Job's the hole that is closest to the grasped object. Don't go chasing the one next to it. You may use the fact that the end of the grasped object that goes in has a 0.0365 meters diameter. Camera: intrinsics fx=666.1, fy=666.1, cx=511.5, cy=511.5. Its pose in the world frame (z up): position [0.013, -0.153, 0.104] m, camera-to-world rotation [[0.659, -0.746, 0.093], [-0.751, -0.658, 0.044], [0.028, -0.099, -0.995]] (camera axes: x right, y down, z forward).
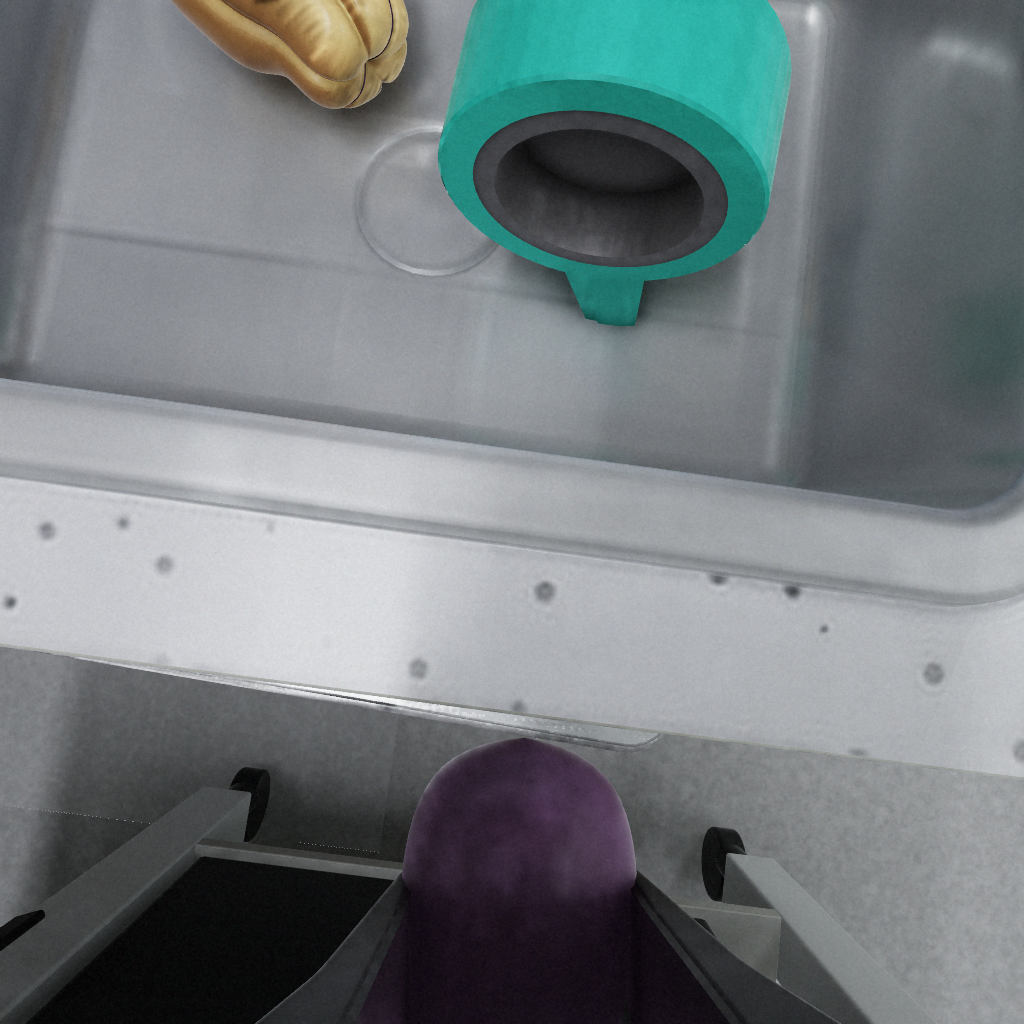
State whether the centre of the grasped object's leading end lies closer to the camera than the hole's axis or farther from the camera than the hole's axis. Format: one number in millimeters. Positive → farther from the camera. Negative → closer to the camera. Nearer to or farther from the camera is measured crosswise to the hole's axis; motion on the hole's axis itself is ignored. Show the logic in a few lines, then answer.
Leading end at [524, 737], hole at [596, 202]
Gap along the axis ≈ 97.4 mm
Pushed straight in, it lands at [632, 201]
Its miss has a component of 7.1 px closer to the camera
Scale that way ≈ 3.16 px/mm
Offset = 7.1 / 3.16 = 2.2 mm
Answer: -2.2
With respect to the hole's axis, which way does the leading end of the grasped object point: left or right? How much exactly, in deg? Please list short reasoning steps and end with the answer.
Leading end at [524, 737]
30 mm back along its center line: [516, 929]
If it were straight, that would be at [487, 921]
The difference has a component of 29.7 px right
At about 6.18 px/mm, that's 29.7 / 6.18 = 4.8 mm
Its rear end leans asin(4.8 / 30) = 9° that way, so its leading end points left
Answer: 9° left
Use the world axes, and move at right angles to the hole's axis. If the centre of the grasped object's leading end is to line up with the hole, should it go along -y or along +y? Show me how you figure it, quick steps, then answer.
Move right ≈ -6.4 mm, along [0.49, -0.87, 0.07]
Move farther from the camera ≈ 2.3 mm, along [0.03, -0.06, -1.00]
y: -6.4 × -0.87 + 2.3 × -0.06 = 5.4 mm
Answer: +y
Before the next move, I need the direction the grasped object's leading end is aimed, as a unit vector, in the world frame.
[0.78, 0.62, -0.05]
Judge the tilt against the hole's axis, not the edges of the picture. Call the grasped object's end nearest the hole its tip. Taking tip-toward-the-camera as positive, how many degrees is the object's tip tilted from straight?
-2 degrees
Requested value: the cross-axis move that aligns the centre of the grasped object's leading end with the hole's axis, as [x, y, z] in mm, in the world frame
[-3.1, 5.4, -2.7]
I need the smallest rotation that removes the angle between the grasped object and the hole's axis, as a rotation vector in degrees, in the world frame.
[1, -2, -9]
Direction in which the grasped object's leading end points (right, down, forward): [0.05, -0.99, 0.14]
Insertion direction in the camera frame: [0.20, -0.97, 0.10]
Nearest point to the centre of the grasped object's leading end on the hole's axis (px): [488, 726]
